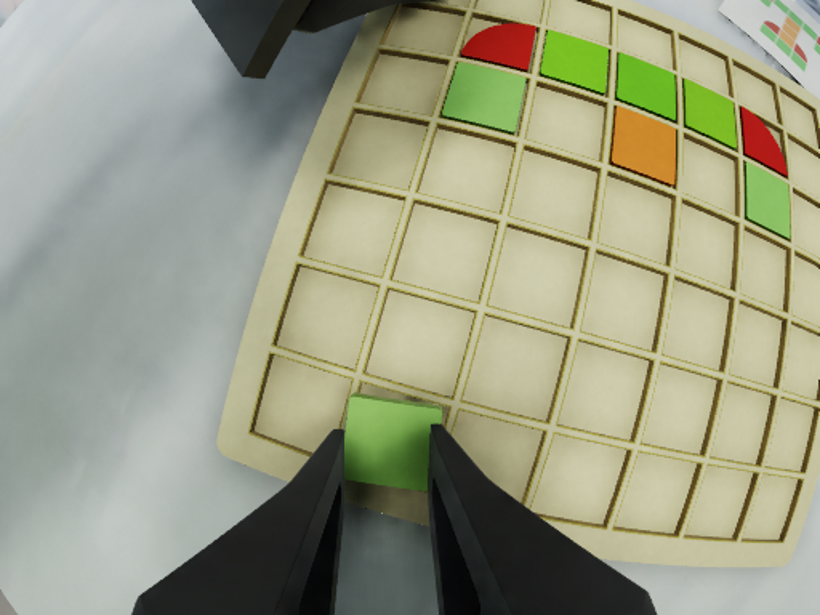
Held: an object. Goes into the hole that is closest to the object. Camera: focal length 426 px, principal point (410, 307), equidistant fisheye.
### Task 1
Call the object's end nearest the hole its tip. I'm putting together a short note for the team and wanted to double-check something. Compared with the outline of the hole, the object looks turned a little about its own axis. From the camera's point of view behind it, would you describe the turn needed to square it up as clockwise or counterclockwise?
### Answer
Clockwise
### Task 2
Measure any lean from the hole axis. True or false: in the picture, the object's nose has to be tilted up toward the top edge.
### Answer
False
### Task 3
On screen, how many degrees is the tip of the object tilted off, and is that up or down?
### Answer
12°, up
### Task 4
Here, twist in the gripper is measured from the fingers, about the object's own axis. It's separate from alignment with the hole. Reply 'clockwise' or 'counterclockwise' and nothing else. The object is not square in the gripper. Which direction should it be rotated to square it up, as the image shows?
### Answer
counterclockwise
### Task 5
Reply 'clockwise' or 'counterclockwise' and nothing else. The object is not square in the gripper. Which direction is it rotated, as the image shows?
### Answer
clockwise
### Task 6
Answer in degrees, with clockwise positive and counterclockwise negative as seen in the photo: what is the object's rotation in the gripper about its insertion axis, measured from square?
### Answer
+7°
